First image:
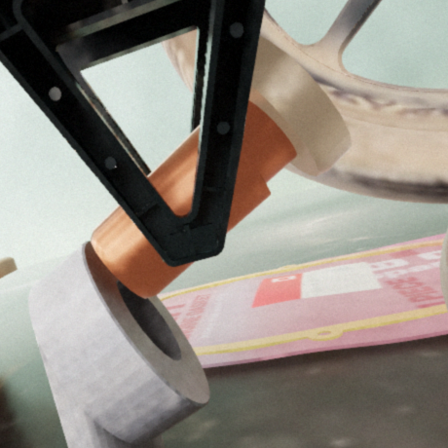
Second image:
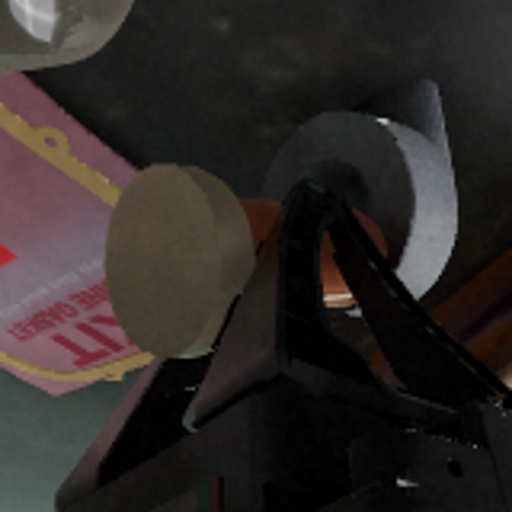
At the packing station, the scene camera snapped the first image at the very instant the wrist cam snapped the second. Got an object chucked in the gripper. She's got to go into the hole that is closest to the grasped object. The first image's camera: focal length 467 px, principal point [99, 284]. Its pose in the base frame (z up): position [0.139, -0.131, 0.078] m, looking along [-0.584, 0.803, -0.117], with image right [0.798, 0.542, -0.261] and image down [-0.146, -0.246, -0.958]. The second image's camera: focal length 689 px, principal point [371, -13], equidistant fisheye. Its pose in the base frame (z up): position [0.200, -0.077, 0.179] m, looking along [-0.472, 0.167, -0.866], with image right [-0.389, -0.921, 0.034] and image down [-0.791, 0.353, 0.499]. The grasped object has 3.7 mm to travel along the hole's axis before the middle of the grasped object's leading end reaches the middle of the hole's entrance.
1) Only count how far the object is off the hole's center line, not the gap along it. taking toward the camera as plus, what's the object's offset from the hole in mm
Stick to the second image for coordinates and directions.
+13.4 mm
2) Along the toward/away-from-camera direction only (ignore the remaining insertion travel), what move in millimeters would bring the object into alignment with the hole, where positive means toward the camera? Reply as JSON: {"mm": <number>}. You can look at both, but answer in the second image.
{"mm": -13.4}
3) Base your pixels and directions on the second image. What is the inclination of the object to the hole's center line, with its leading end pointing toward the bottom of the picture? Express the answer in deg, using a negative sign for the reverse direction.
-4
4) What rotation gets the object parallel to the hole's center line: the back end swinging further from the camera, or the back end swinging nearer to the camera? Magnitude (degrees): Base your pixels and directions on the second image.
further, 3°
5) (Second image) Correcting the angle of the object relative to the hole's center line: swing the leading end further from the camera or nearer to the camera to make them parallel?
nearer
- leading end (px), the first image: [120, 266]
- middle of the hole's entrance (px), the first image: [149, 317]
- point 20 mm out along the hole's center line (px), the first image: [204, 277]
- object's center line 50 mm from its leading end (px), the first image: [259, 137]
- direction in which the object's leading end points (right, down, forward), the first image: [-0.70, 0.65, 0.28]
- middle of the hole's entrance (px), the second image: [327, 210]
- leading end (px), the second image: [349, 256]
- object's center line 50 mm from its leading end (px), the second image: [201, 253]
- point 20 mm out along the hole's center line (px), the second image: [276, 200]
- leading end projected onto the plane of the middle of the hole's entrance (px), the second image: [358, 257]
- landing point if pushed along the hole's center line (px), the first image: [110, 274]
